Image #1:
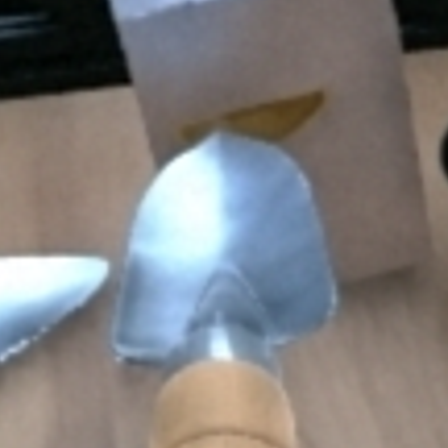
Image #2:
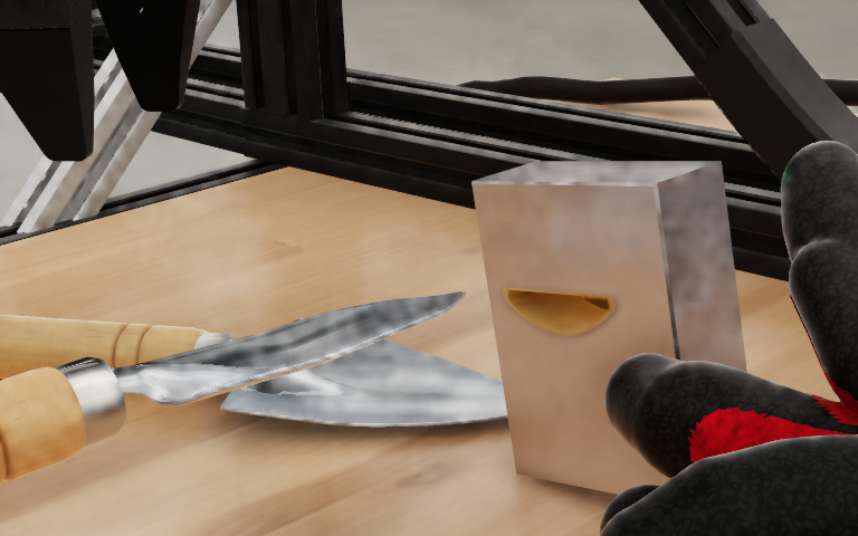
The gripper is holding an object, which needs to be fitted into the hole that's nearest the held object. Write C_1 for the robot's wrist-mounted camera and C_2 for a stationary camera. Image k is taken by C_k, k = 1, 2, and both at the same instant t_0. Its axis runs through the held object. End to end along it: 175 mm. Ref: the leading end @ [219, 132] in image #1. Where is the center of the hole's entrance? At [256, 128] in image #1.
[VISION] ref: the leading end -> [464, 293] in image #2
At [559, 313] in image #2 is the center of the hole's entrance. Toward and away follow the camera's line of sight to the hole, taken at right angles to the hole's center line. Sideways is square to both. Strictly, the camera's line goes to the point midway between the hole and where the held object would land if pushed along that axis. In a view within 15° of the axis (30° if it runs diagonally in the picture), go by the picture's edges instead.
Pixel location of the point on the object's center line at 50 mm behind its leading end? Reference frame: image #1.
[223, 282]

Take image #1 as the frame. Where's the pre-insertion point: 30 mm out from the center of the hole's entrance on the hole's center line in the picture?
[284, 192]

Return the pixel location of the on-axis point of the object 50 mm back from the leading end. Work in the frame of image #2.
[249, 370]

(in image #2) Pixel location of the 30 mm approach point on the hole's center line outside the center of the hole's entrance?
[454, 355]

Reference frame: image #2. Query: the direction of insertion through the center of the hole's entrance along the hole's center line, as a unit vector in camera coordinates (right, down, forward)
[0.73, -0.25, 0.64]

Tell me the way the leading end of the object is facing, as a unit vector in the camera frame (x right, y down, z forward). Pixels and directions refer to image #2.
[0.81, -0.28, 0.52]

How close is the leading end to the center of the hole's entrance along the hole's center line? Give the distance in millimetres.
18 mm

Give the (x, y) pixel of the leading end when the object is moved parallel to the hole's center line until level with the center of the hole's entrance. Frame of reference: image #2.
[525, 270]

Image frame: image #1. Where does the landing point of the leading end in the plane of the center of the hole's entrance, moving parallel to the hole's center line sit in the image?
[206, 97]

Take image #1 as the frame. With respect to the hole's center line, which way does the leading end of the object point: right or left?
right

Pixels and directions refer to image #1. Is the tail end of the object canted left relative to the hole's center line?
yes

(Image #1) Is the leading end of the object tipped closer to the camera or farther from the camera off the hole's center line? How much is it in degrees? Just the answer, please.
closer, 1°

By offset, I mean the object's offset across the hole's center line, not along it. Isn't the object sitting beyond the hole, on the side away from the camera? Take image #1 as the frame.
No
